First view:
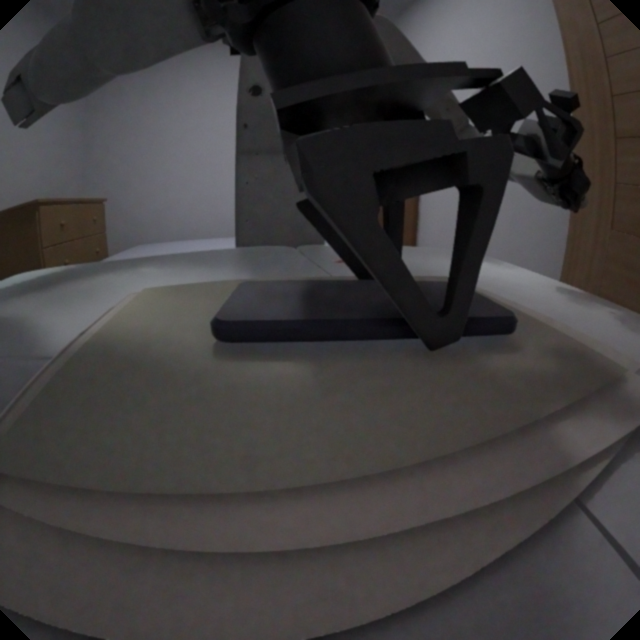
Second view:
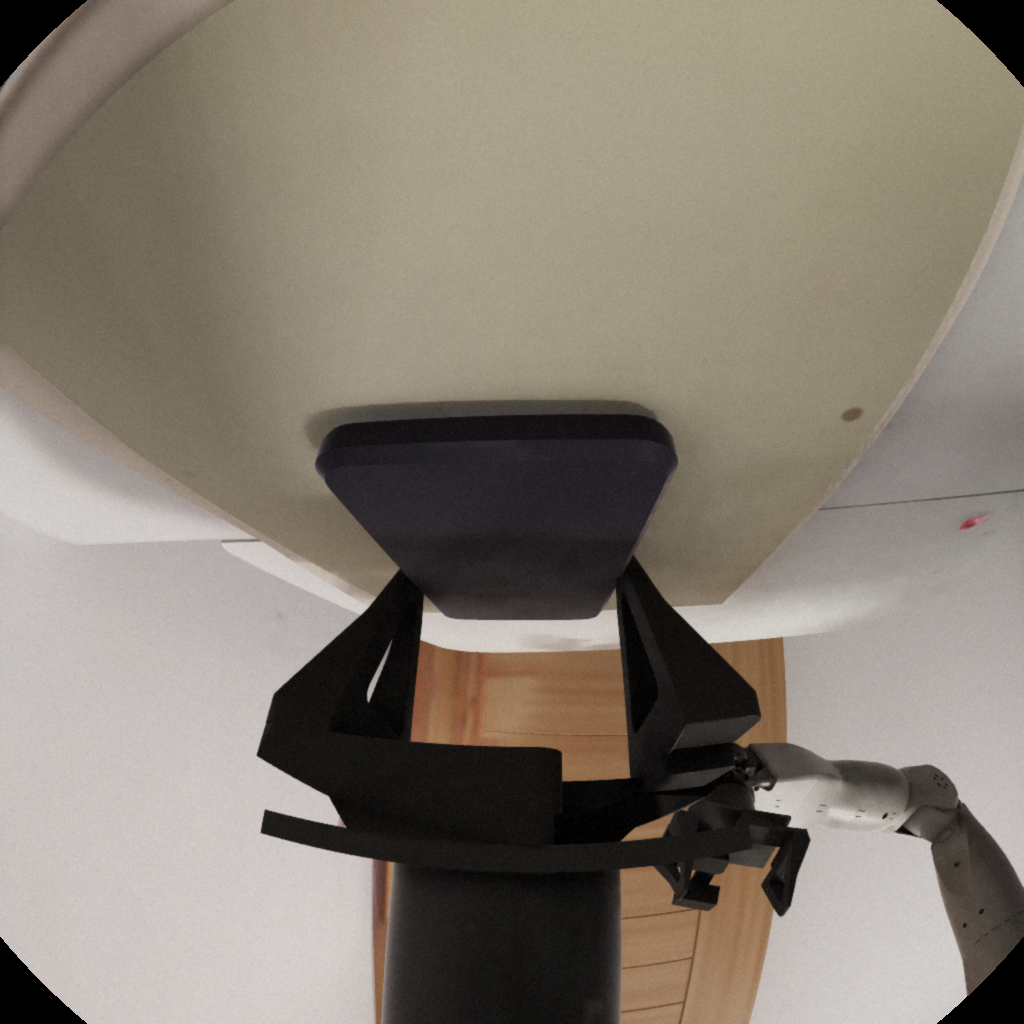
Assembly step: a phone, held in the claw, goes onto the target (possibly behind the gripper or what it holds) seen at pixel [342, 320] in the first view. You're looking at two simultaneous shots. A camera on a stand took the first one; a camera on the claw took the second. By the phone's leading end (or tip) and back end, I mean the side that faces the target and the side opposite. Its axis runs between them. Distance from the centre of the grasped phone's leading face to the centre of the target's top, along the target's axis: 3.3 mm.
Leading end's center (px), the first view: (367, 313)
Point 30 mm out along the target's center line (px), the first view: (345, 258)
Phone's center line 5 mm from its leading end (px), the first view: (368, 303)
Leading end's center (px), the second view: (511, 547)
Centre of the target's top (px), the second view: (506, 521)
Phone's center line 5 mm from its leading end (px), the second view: (511, 563)
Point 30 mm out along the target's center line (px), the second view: (502, 626)
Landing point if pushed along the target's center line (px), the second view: (512, 537)
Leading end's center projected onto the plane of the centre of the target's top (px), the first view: (367, 319)
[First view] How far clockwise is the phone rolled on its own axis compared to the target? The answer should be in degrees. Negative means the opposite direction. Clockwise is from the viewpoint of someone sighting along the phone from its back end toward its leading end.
+8
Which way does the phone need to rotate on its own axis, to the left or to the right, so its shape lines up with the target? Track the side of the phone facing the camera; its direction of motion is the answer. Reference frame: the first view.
Right
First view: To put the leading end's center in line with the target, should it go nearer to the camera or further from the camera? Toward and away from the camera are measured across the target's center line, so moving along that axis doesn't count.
Nearer
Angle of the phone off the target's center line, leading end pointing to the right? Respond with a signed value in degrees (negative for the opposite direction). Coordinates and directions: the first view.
+1
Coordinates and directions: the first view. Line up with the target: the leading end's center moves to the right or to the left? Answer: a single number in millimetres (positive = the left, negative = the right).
+12
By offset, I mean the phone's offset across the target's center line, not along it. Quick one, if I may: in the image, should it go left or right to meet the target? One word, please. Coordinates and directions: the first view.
left
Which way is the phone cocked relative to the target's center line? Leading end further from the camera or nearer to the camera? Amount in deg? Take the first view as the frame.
Nearer, 1 degree
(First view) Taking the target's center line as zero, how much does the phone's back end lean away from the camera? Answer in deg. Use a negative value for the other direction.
+1
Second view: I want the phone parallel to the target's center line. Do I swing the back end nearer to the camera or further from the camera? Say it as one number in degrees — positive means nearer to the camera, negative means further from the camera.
-1
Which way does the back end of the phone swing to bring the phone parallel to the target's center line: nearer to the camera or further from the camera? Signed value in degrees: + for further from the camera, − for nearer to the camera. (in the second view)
+1
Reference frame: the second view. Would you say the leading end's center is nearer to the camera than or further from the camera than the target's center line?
Further
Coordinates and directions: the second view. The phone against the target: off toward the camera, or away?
away
